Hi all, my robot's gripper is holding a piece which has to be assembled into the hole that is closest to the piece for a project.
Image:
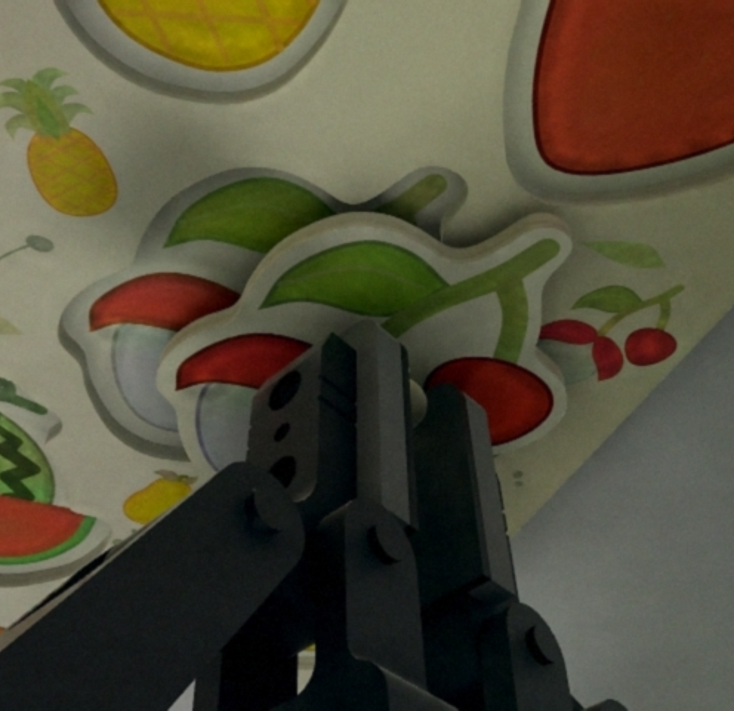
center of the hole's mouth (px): [268, 325]
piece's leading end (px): [363, 359]
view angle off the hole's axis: 41°
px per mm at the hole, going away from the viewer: 4.7
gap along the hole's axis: 3 mm
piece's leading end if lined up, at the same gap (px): [267, 338]
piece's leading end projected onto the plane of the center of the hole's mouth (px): [363, 345]
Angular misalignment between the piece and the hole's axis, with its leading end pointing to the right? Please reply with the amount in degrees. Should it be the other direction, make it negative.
1
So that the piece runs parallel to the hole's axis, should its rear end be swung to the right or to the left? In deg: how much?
1° right
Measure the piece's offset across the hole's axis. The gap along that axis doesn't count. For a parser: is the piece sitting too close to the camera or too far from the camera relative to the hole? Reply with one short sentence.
It is too far from the camera.
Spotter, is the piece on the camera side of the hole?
No
